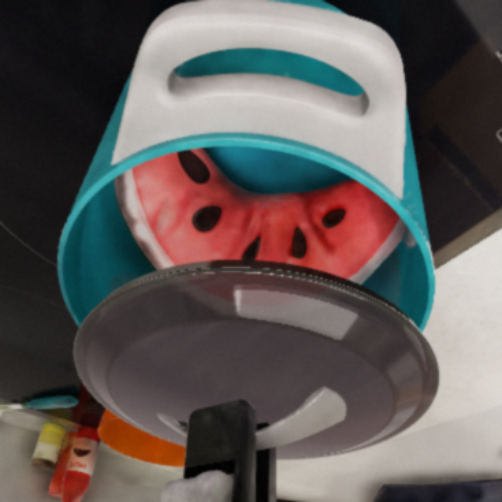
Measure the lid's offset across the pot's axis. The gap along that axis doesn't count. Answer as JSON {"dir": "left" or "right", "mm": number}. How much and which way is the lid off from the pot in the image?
{"dir": "right", "mm": 7.3}
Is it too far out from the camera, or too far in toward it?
Too far out from the camera, 20.2 mm.
